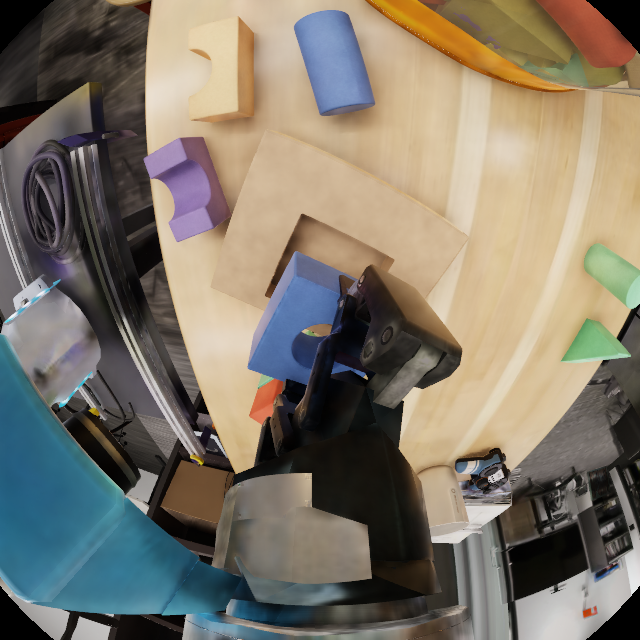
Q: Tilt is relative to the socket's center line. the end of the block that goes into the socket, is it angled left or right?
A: left
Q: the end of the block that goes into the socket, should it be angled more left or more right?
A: right
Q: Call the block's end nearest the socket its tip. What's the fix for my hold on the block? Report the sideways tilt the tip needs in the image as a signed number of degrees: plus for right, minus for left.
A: 8°
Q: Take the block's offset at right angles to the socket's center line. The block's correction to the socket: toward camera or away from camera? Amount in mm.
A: Toward camera, 18.2 mm.
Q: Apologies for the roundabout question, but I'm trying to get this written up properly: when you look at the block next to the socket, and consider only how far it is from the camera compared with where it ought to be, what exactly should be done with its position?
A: Move it closer to the camera
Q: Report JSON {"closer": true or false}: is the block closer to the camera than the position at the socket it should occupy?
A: {"closer": false}
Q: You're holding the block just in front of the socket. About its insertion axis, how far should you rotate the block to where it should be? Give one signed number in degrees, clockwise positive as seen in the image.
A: -3°
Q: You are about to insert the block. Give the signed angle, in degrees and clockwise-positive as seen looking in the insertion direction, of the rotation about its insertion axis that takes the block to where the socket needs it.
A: -3°
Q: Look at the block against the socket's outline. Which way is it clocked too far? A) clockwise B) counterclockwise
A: A
